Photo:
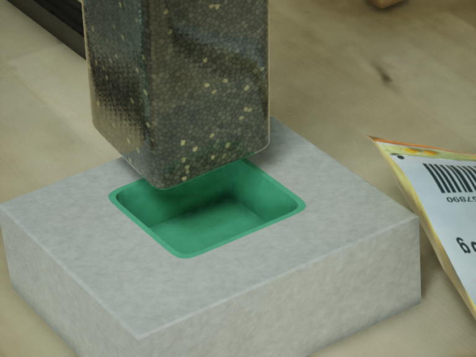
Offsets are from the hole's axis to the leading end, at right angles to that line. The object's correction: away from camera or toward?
Toward the camera.
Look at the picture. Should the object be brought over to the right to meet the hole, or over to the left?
right
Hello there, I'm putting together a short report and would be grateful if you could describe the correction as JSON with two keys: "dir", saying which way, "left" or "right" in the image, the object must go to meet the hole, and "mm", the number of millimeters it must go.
{"dir": "right", "mm": 7}
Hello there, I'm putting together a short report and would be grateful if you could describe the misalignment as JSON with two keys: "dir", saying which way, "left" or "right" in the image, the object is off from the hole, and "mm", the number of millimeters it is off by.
{"dir": "left", "mm": 7}
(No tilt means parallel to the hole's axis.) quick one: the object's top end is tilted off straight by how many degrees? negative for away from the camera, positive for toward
+7°
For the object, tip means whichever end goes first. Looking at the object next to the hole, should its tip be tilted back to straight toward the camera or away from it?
Its tip should be tilted back toward the camera.
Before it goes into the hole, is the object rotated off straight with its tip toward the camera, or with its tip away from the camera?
It's rotated with its tip away from the camera.
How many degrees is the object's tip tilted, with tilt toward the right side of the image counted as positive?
-3°
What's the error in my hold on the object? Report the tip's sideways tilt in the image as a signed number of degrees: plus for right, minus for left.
-3°
